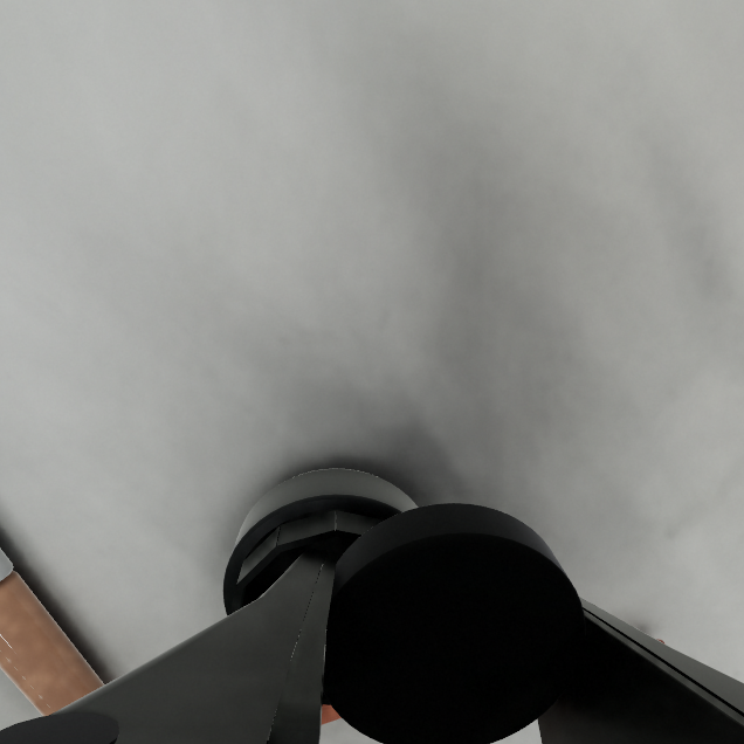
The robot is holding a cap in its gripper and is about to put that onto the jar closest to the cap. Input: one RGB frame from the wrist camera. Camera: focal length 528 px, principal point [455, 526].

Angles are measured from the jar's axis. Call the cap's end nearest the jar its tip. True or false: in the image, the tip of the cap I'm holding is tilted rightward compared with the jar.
True
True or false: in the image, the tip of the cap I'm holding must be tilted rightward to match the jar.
False
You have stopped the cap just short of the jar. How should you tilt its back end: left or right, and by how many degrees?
Right, 4°
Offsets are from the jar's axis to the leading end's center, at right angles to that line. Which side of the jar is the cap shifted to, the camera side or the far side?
The camera side, 1.1 mm.
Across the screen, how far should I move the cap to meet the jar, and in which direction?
20.7 mm to the left
